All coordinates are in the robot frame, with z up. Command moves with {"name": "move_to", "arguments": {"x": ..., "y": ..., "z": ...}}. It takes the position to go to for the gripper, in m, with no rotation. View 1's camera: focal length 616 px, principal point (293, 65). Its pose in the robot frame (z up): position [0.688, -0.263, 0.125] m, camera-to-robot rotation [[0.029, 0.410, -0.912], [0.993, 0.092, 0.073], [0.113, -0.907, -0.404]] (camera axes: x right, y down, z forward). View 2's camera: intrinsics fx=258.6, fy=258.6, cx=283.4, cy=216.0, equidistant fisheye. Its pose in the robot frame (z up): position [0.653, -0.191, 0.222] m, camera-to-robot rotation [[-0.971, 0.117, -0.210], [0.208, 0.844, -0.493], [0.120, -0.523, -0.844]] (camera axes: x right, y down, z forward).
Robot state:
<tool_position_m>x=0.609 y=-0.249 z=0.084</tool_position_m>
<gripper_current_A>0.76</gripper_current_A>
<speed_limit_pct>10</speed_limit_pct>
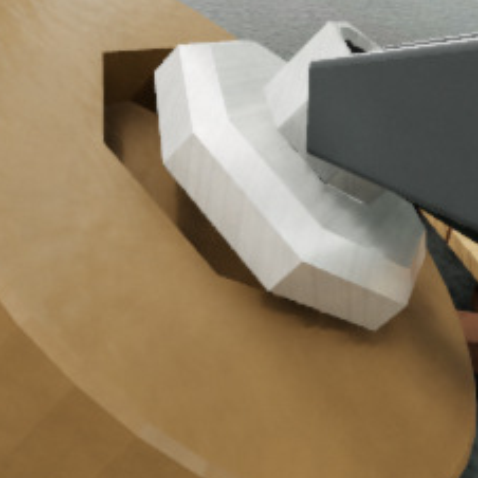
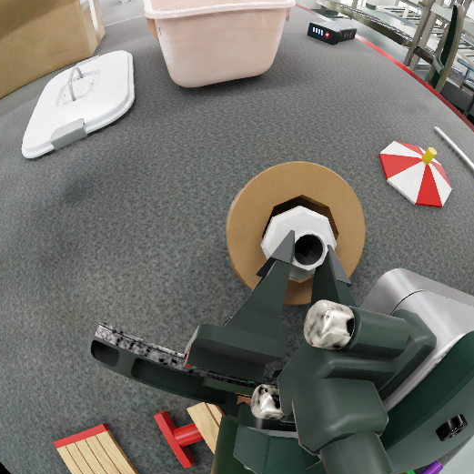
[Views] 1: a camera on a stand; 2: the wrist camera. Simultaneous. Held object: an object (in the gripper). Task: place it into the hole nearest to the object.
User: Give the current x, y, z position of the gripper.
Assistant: x=0.609 y=-0.249 z=0.084
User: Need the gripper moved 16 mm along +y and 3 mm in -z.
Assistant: {"name": "move_to", "arguments": {"x": 0.609, "y": -0.233, "z": 0.081}}
